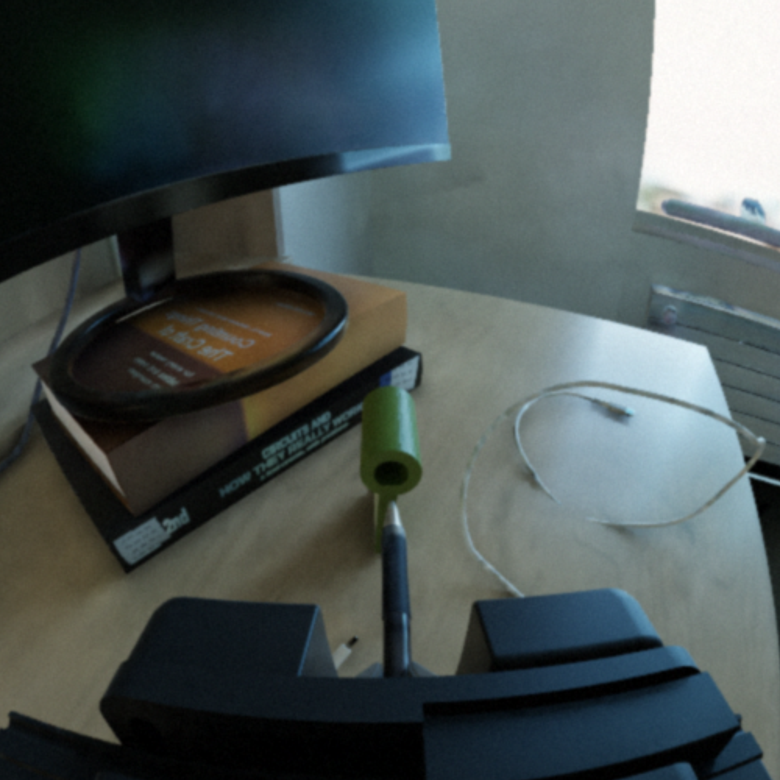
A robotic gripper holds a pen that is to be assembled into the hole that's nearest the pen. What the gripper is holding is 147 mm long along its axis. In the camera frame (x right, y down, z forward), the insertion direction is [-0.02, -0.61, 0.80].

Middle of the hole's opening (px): [391, 474]
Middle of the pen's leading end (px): [391, 502]
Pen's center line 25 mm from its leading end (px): [392, 548]
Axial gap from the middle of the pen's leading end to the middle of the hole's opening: 7.8 mm
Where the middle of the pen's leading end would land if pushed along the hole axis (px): [391, 490]
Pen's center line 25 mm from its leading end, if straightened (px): [393, 546]
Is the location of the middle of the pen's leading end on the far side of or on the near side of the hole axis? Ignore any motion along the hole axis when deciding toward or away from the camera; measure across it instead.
Far side
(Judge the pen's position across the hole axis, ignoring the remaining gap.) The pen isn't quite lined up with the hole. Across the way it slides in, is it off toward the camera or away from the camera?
away
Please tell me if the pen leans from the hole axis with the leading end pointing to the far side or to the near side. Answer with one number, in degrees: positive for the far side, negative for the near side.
-1.9
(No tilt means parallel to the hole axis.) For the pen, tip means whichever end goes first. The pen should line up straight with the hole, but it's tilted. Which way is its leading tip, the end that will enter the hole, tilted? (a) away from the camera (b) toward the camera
b
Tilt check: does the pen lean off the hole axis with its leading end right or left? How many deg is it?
0.9 degrees right
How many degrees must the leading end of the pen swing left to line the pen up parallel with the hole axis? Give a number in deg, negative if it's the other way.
0.9
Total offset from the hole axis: 9.9 mm
